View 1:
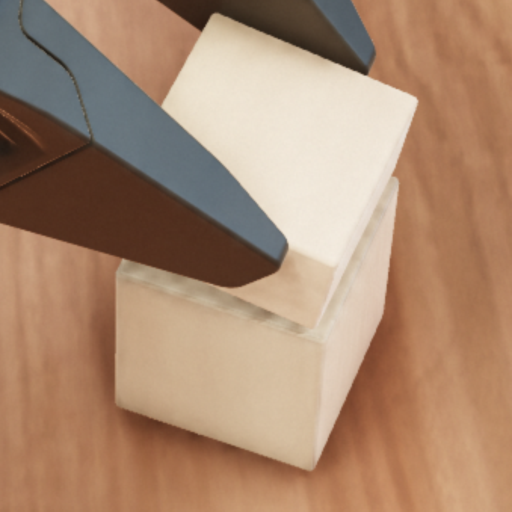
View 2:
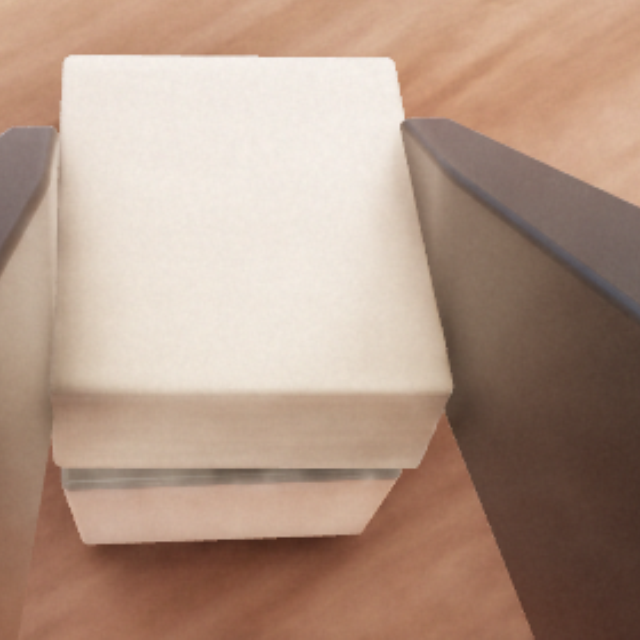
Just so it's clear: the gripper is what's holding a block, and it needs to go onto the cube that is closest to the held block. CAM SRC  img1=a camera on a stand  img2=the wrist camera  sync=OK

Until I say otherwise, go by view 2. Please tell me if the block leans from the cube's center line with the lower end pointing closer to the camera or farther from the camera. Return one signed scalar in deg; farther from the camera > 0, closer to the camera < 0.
-9
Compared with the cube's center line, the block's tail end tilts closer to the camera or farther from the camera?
Farther
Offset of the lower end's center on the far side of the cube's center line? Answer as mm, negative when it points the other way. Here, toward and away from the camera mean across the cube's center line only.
-0.4
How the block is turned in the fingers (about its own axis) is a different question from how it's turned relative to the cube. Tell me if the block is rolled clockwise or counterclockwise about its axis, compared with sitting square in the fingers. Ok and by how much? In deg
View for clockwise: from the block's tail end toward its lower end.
2 deg clockwise
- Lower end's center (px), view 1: (253, 203)
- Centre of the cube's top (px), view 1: (257, 223)
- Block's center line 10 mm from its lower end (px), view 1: (266, 158)
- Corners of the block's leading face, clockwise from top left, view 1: (196, 80), (395, 166), (314, 334), (106, 242)
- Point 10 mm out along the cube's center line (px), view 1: (259, 173)
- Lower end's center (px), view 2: (227, 294)
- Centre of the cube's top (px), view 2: (221, 302)
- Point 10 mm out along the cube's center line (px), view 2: (226, 266)
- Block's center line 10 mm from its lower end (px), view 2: (234, 238)
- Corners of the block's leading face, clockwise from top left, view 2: (67, 147), (371, 149), (421, 473), (53, 470)
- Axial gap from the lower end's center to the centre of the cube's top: 4.1 mm
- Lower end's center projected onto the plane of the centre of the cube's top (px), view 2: (225, 308)
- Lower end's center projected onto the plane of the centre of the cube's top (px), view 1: (253, 223)
